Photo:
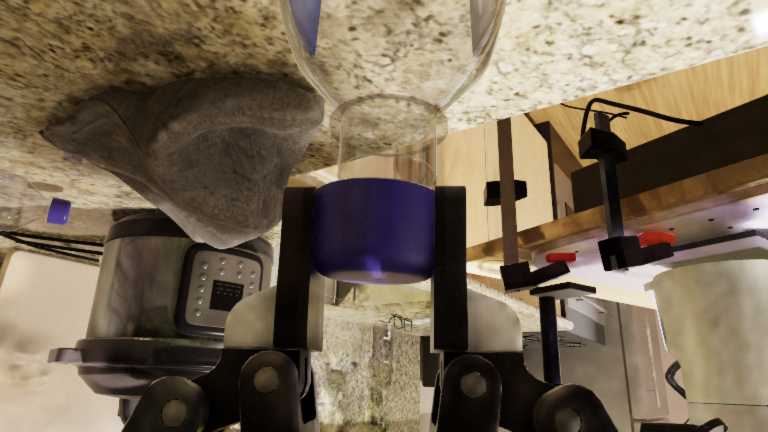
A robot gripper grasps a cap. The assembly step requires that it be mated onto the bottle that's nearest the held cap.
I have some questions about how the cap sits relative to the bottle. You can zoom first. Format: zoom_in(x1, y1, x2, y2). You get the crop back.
zoom_in(240, 70, 470, 300)
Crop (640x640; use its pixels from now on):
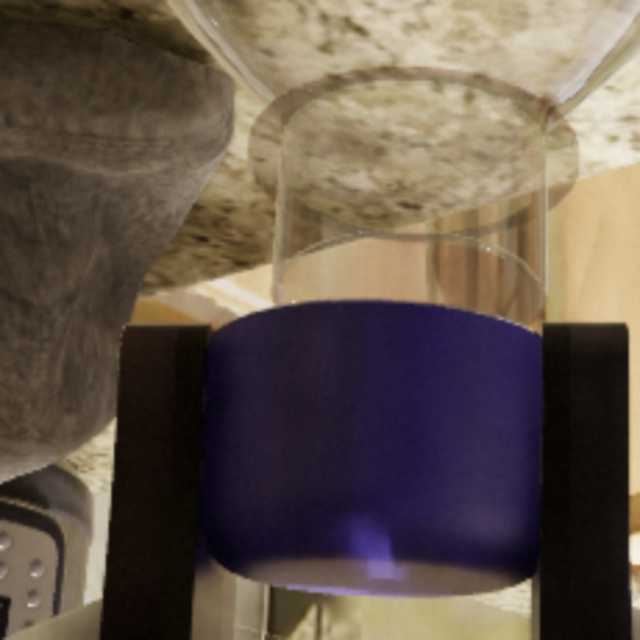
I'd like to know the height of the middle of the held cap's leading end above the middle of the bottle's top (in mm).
6.3 mm
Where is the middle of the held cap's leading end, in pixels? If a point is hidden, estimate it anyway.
[384, 354]
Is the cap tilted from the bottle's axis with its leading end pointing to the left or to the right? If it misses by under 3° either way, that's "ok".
ok
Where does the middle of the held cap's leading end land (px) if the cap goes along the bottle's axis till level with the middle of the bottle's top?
[387, 289]
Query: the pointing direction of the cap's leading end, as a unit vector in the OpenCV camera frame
[0.04, -0.97, 0.26]
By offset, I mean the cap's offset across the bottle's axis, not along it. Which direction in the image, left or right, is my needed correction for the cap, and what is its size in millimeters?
Right, 1.9 mm
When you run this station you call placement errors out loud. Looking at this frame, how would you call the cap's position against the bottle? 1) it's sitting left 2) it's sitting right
1
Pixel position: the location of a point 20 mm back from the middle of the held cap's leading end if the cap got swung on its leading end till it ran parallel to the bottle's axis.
[376, 575]
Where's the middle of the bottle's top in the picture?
[408, 301]
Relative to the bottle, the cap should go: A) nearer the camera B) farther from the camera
B
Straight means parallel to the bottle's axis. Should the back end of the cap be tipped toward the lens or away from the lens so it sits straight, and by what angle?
Toward the lens, 4°
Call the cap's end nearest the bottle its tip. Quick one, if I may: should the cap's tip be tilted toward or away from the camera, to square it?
Away
